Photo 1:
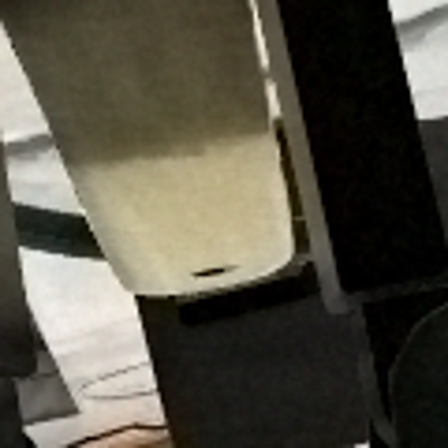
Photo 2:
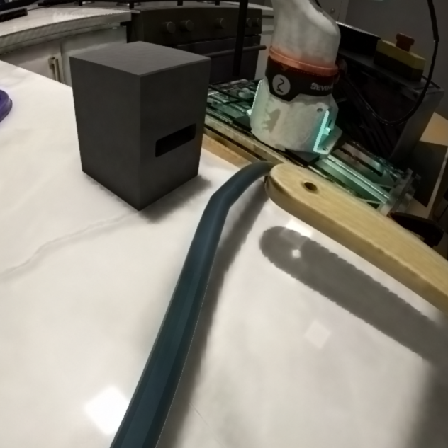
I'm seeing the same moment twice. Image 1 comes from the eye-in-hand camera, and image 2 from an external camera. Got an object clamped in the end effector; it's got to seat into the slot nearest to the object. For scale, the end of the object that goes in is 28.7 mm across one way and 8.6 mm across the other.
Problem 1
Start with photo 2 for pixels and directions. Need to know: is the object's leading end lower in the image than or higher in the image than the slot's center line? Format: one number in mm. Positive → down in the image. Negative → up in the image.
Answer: -5.6
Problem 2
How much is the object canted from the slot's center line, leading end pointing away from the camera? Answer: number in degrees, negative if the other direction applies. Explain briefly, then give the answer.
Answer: If it were straight, the object would be seen about 74° from end-on
It's seen about 78° from end-on
Its tail end leans 78 - 74 = 4° farther from the camera, so its leading end points closer to the camera
Answer: -4
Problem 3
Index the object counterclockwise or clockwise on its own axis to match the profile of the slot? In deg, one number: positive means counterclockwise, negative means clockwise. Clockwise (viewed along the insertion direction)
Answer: +3
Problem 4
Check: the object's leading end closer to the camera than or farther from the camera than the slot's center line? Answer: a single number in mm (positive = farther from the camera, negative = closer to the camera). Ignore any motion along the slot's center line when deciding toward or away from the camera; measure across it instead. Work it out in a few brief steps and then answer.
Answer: Leading end at (270, 174), slot at (176, 139)
Gap along the axis ≈ 46.4 mm
Pushed straight in, it lands at (189, 133)
Its miss has a component of 8.3 px farther from the camera
Scale that way ≈ 1.11 px/mm
Offset = 8.3 / 1.11 = 7.5 mm
Answer: +7.5
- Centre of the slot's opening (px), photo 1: (247, 289)
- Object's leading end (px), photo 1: (209, 267)
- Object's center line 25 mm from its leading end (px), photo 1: (200, 240)
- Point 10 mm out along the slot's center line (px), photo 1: (249, 282)
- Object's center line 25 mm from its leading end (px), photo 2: (320, 202)
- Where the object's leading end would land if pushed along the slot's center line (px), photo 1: (203, 302)
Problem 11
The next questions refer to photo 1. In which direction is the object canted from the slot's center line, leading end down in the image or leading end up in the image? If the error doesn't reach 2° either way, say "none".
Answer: none
